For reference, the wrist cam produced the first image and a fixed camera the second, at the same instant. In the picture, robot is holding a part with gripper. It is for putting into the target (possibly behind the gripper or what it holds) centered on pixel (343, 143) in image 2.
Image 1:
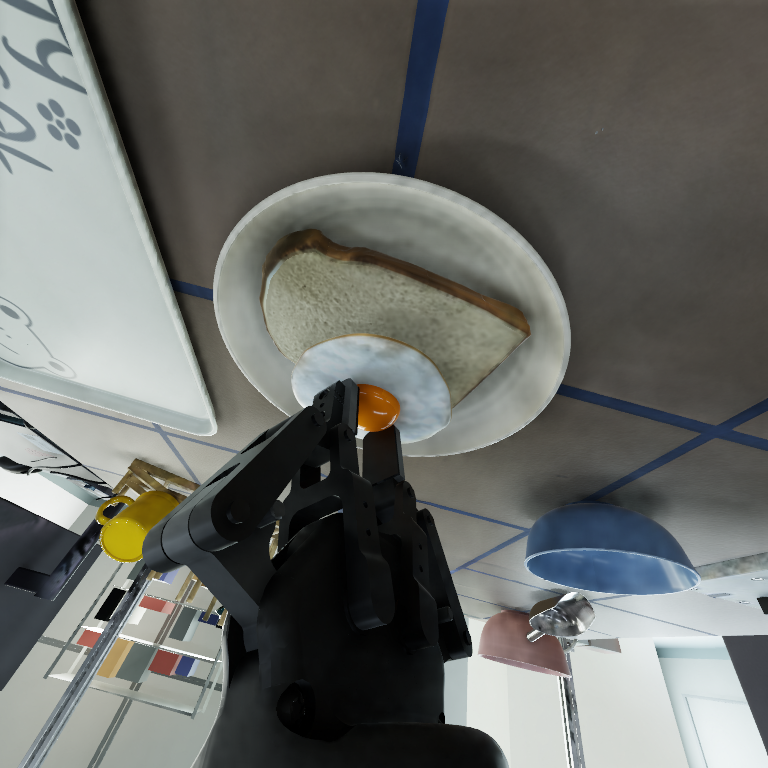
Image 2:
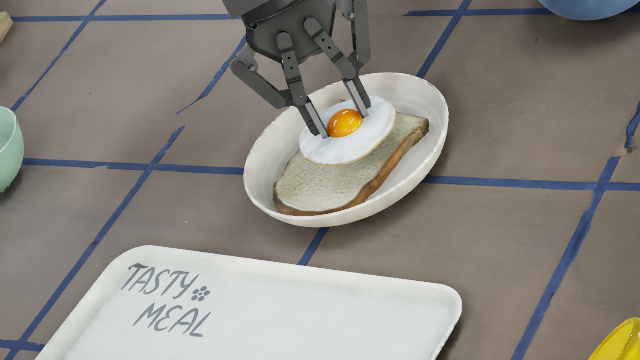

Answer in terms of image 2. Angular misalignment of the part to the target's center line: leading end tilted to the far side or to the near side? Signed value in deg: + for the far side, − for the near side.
-1
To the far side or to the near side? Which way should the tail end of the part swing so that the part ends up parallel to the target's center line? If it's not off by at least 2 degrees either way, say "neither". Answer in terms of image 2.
neither
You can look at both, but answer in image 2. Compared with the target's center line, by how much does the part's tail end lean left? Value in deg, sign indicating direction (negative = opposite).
1
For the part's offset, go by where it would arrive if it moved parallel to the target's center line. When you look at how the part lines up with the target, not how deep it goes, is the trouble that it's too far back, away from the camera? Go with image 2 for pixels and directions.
No
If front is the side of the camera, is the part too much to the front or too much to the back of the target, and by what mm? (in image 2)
Too much to the front, 7.0 mm.
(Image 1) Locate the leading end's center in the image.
(372, 395)
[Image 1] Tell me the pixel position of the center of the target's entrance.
(378, 367)
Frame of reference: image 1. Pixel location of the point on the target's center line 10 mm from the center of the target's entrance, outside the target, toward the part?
(375, 380)
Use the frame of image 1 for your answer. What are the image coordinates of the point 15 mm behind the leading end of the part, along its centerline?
(366, 415)
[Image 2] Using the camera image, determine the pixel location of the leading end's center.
(349, 132)
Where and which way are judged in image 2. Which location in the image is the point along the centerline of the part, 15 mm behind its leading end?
(343, 119)
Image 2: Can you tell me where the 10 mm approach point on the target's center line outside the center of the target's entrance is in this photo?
(340, 135)
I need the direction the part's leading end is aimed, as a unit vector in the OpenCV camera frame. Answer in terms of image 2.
[0.37, 0.74, 0.56]
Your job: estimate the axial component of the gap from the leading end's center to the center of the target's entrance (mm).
13.1 mm
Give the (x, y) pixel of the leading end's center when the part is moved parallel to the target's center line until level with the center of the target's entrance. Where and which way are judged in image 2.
(354, 143)
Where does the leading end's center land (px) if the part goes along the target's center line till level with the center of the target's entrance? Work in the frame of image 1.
(376, 379)
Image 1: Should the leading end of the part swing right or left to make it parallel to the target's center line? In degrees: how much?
0 degrees
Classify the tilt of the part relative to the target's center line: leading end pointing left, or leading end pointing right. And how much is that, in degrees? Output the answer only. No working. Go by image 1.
0 degrees
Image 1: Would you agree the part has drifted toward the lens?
No
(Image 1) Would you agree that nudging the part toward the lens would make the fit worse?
No
